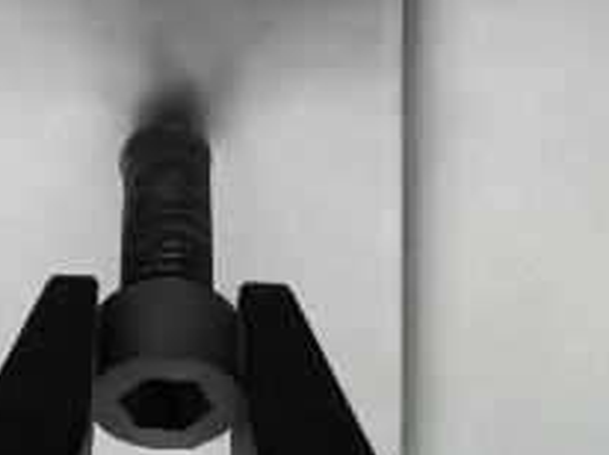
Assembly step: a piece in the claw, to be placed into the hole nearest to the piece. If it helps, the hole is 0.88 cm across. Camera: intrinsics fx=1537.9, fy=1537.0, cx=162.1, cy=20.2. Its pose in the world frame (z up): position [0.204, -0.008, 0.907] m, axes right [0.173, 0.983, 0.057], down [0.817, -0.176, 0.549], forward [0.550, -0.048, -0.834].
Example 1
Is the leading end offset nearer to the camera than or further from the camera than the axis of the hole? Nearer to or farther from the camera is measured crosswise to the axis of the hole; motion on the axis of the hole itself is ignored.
nearer
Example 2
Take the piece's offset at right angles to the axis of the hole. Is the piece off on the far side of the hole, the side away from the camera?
No
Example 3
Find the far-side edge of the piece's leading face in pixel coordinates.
(170, 187)
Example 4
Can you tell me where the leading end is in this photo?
(167, 156)
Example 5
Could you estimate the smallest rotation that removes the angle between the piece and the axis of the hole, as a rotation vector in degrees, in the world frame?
[-5, -5, 0]
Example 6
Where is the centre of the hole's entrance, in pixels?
(165, 161)
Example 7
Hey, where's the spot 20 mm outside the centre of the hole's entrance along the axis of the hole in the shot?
(179, 307)
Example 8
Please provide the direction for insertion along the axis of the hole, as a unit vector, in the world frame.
[0.00, 0.00, -1.00]
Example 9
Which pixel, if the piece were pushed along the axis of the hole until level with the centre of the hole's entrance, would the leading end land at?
(166, 145)
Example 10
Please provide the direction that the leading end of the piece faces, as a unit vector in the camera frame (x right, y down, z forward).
[0.01, -0.64, 0.77]
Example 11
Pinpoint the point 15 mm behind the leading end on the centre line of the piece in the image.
(166, 277)
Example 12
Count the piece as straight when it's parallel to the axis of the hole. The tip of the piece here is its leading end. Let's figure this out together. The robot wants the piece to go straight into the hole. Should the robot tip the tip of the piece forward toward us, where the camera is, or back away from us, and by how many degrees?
Back away from us, 6 degrees.
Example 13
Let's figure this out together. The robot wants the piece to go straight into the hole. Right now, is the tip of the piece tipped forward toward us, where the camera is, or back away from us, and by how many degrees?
Forward toward us, 6 degrees.
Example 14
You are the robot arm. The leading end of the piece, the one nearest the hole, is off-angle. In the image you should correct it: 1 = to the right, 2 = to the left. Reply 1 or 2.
2
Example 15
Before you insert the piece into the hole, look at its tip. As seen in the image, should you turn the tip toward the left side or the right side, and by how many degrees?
The left side, 4 degrees
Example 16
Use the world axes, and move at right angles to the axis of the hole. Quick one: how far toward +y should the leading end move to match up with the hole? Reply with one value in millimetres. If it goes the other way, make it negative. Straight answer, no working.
-0.4
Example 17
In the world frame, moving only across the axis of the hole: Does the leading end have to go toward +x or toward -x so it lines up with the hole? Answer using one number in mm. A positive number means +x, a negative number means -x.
1.9
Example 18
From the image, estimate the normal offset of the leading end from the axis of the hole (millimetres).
2.0 mm
